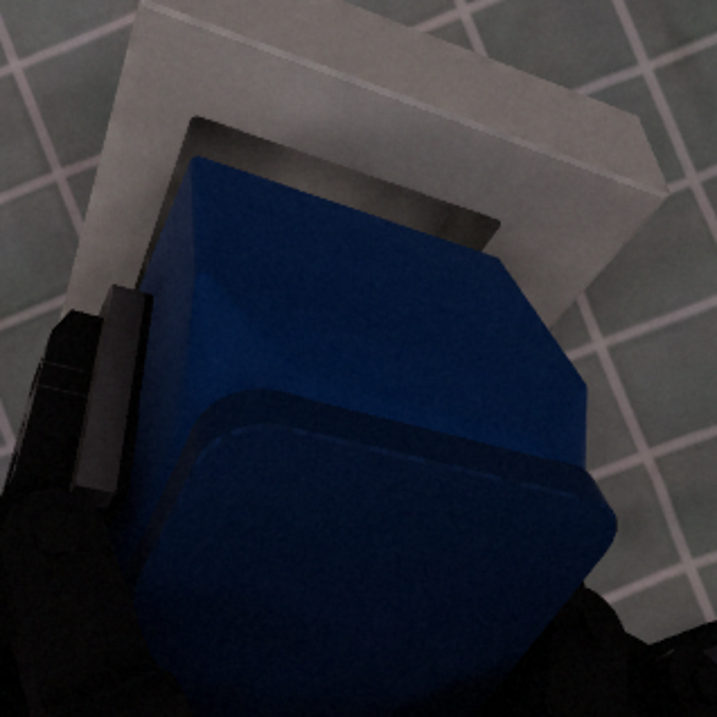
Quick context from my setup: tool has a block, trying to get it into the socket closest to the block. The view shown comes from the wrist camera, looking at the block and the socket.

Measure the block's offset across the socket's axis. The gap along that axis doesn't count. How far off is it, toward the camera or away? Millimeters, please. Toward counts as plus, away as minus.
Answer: +5 mm
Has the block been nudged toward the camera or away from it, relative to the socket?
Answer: Toward it
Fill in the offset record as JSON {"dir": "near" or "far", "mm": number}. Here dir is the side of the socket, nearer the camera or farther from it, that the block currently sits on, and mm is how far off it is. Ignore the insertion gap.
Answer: {"dir": "near", "mm": 5}
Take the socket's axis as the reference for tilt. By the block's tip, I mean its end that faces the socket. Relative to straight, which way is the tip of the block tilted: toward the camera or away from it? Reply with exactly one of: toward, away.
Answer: away
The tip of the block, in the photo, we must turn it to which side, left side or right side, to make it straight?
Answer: right
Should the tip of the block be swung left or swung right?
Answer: It should be swung right.
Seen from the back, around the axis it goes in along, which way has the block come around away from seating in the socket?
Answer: Clockwise
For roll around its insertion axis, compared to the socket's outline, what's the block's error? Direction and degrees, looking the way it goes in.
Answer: Clockwise 4°
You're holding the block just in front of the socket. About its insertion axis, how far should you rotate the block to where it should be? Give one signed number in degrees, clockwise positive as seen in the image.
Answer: -4°
